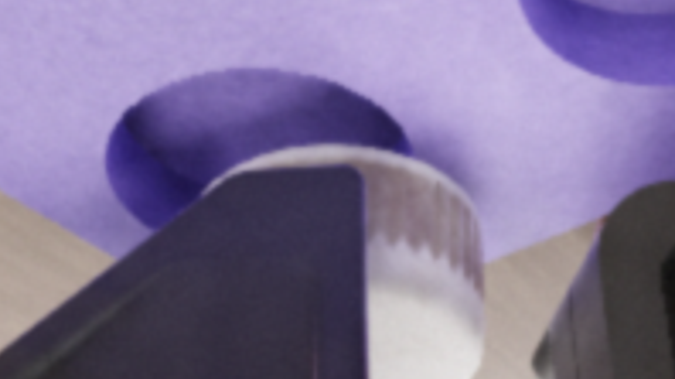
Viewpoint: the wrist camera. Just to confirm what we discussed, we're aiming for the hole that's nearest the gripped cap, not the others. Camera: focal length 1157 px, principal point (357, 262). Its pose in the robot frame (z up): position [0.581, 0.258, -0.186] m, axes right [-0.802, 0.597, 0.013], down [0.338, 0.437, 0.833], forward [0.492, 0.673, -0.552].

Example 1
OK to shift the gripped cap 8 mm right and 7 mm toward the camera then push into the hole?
No. That move goes the wrong way. Move the gripped cap 8 mm left and 7 mm toward the camera. Then push it straight in.

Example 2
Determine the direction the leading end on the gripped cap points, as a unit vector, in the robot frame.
[-0.01, 0.02, -1.00]

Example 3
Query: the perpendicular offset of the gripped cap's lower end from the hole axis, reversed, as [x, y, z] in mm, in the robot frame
[1.4, -10.3, 0.0]

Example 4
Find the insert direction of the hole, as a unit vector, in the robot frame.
[0.00, 0.00, -1.00]

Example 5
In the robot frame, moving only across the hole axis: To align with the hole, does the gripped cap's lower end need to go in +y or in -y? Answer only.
-y

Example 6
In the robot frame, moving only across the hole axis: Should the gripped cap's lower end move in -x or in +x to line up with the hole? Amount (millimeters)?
+x, 1 mm

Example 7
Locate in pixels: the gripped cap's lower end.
(336, 236)

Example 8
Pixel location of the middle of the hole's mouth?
(262, 175)

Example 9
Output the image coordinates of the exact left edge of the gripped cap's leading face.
(190, 231)

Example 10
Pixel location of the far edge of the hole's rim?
(264, 261)

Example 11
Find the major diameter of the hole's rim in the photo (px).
311 px

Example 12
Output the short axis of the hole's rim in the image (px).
191 px

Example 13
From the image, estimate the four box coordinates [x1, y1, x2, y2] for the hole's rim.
[104, 69, 416, 260]

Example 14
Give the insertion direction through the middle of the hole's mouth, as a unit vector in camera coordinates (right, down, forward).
[-0.01, -0.83, 0.55]

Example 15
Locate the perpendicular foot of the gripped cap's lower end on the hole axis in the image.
(261, 193)

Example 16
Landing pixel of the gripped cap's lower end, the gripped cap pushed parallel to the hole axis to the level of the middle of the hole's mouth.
(336, 218)
